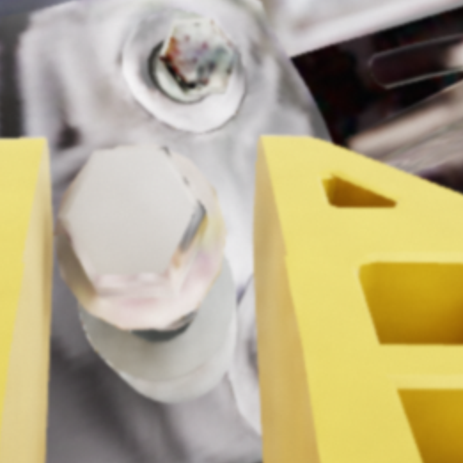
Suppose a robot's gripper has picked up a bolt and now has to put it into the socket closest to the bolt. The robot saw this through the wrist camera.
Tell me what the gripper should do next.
Swing the bolt's upper end 2° right and 3° toward the bottom of the picture, pivoting on its leading end. Shift the bolt 1.1 mm left. Then guide it straight in.
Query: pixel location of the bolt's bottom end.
(166, 291)
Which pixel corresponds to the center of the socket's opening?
(156, 293)
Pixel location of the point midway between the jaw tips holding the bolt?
(153, 172)
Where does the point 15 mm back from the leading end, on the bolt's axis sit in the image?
(150, 255)
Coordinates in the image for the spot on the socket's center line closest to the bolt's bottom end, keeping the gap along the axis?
(155, 290)
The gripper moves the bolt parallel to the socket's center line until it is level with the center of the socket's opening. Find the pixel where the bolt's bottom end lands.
(167, 294)
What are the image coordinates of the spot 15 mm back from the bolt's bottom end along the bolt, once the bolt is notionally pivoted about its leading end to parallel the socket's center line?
(157, 265)
